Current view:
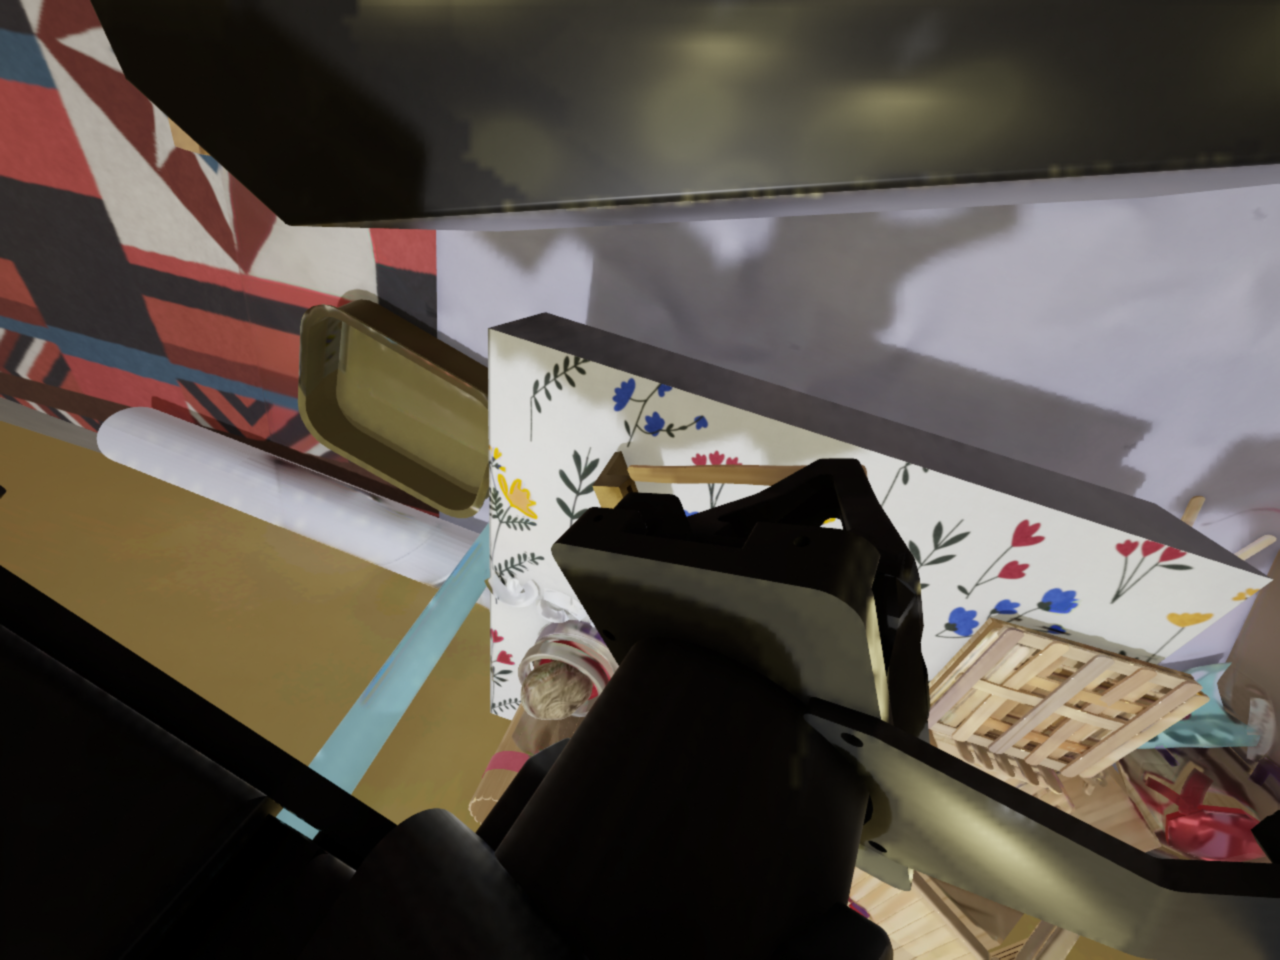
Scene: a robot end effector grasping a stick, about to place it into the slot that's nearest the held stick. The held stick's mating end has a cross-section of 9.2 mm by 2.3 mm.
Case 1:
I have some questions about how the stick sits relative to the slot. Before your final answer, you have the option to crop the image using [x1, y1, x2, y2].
[560, 390, 700, 530]
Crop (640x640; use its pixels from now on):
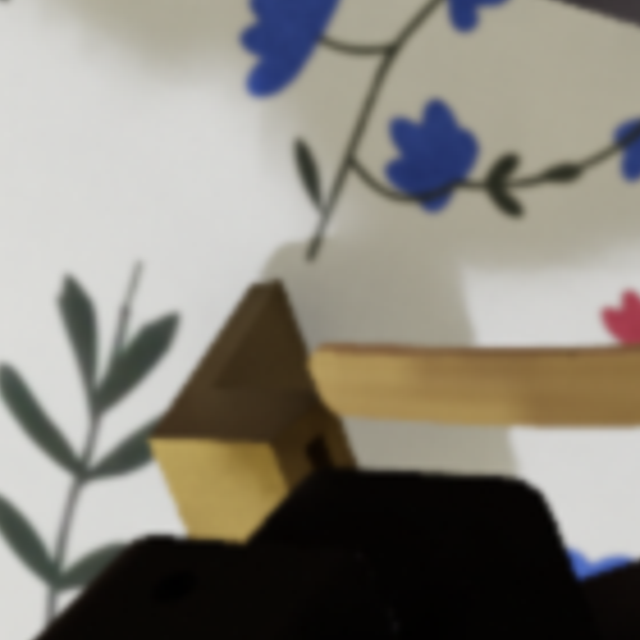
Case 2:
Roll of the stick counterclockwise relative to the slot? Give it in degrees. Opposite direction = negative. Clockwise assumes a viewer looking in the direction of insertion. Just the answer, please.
5
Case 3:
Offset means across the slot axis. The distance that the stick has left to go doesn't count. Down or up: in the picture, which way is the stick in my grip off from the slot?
up
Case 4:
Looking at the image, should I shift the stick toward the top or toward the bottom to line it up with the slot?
Shift it toward the bottom of the image.
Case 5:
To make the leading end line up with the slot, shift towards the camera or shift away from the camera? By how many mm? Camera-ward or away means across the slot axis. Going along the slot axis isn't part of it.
away, 16.8 mm
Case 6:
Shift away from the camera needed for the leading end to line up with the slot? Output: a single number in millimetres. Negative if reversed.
16.8
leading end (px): (320, 380)
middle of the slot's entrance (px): (326, 476)
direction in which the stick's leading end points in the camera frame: [-0.77, -0.02, 0.64]
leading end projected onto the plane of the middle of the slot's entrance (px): (237, 379)
